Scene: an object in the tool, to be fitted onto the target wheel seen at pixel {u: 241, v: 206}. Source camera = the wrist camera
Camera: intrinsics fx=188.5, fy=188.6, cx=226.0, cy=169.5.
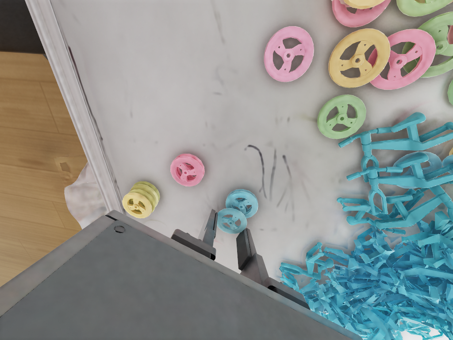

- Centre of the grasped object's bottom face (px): x=231, y=219
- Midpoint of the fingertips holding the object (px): x=227, y=225
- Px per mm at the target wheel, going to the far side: 0.8
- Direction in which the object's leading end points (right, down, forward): [0.17, -0.47, 0.87]
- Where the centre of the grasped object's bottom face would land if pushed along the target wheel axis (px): x=231, y=218
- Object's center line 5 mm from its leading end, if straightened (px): x=230, y=223

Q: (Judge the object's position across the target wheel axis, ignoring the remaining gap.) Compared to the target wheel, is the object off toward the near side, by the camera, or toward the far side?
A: Toward the far side, 17 mm.

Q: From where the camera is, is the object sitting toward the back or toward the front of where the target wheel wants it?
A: back

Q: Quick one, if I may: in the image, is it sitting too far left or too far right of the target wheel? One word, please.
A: left

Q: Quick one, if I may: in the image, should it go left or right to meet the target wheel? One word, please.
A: right
